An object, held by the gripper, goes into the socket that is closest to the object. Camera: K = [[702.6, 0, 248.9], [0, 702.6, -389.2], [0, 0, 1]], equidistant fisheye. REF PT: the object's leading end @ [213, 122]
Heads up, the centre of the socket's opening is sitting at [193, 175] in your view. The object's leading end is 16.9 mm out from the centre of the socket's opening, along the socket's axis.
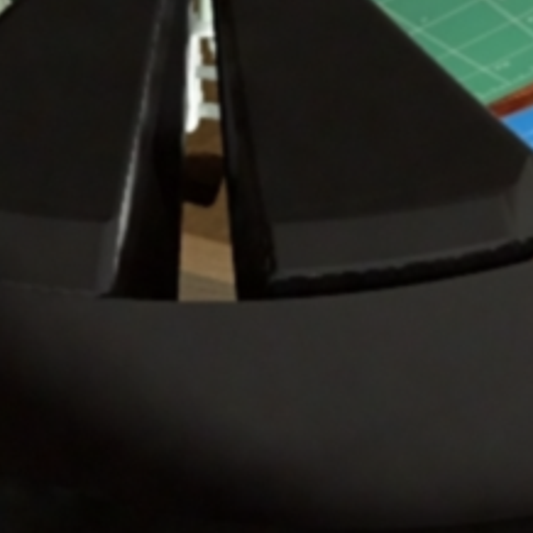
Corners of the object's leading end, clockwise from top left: [192, 104], [242, 110], [235, 141], [184, 134]
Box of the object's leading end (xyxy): [184, 104, 242, 141]
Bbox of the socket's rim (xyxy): [155, 143, 231, 209]
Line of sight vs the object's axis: 36°
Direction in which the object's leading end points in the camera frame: [0.03, 0.98, 0.22]
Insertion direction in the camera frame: [0.01, 0.91, 0.41]
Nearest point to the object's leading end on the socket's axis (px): [187, 149]
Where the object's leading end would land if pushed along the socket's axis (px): [217, 151]
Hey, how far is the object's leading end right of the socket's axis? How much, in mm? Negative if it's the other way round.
6.1
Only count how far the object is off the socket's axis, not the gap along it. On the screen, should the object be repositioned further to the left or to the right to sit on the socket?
It should be repositioned further to the left.
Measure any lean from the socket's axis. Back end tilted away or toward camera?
away
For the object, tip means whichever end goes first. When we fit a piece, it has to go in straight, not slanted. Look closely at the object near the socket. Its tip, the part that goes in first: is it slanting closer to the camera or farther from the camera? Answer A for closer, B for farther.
A
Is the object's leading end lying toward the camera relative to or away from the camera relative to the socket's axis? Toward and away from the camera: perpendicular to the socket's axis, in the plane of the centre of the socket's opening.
Away
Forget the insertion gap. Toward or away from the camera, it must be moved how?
Toward the camera
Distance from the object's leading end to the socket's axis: 8.1 mm
